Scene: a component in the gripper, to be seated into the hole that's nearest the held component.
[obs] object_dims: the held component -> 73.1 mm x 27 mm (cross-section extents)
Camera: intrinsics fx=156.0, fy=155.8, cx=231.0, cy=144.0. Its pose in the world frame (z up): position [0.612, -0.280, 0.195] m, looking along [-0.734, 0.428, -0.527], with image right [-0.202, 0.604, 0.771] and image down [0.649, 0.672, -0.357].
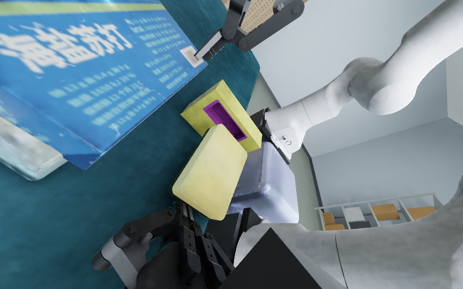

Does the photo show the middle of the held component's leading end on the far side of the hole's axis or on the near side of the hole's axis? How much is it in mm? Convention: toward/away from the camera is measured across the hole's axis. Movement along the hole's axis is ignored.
far side, 6 mm

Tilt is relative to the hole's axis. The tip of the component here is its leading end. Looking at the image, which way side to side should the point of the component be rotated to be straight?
Left

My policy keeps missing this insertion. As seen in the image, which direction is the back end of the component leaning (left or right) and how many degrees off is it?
Left, 6 degrees

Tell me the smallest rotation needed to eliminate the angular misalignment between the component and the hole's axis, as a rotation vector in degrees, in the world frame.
[0, -12, -1]

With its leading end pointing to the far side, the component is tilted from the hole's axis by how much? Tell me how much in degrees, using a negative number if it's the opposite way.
-11

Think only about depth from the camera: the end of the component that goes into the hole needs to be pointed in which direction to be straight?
Away from the camera

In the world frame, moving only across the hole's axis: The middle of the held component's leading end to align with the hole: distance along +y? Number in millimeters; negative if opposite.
-16

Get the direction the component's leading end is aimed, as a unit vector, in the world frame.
[-0.98, -0.02, 0.21]

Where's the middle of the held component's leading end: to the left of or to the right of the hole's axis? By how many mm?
right, 15 mm

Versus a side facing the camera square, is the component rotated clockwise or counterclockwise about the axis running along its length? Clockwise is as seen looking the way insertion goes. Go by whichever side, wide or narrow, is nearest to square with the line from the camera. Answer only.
clockwise

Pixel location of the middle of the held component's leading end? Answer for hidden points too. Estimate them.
(229, 140)

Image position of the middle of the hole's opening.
(226, 123)

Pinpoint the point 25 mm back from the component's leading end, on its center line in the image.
(223, 152)

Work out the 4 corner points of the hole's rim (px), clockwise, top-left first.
(205, 110), (218, 101), (245, 136), (232, 142)

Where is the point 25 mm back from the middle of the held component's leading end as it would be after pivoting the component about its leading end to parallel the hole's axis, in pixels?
(226, 151)

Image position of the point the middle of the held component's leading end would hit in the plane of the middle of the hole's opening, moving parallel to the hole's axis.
(233, 129)
